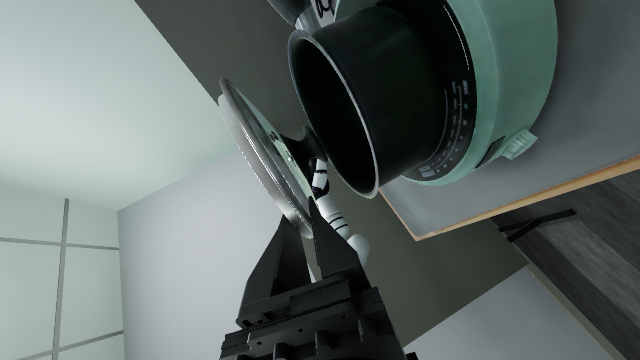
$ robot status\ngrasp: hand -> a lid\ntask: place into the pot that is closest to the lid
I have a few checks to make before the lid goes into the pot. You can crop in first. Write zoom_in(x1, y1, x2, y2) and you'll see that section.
zoom_in(140, 0, 440, 300)
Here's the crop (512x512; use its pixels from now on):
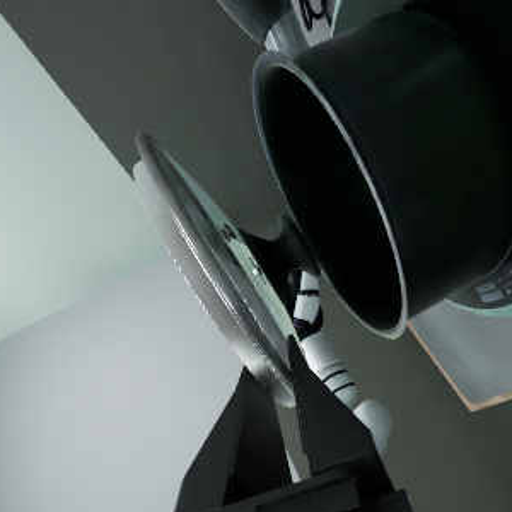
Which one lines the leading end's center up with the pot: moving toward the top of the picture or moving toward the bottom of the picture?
Up
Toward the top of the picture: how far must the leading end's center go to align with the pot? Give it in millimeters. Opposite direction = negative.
9.6
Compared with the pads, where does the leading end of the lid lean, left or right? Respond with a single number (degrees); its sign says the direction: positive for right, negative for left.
76
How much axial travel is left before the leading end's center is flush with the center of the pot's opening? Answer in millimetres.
19.3 mm
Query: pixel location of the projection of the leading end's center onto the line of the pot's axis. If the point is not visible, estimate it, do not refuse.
(298, 230)
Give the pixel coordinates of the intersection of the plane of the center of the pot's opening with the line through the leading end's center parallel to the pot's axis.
(330, 229)
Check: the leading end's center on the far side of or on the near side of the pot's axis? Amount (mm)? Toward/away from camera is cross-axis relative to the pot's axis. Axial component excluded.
Hard to tell from this view: somewhere between 19.0 mm to the near side and 0.0 mm. A closer look or another angle would help.
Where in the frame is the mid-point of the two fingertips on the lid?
(277, 350)
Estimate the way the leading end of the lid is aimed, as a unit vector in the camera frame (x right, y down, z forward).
[0.85, -0.52, 0.06]
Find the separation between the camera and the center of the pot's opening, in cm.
23.6 cm
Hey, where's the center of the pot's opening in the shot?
(323, 217)
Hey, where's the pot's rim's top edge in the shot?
(260, 87)
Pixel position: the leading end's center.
(305, 243)
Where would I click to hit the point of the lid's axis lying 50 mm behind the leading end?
(241, 281)
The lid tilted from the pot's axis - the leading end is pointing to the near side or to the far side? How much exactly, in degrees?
Near side, 2 degrees
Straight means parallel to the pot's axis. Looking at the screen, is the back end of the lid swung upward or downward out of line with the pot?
downward
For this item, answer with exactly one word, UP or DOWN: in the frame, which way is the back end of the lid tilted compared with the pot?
DOWN
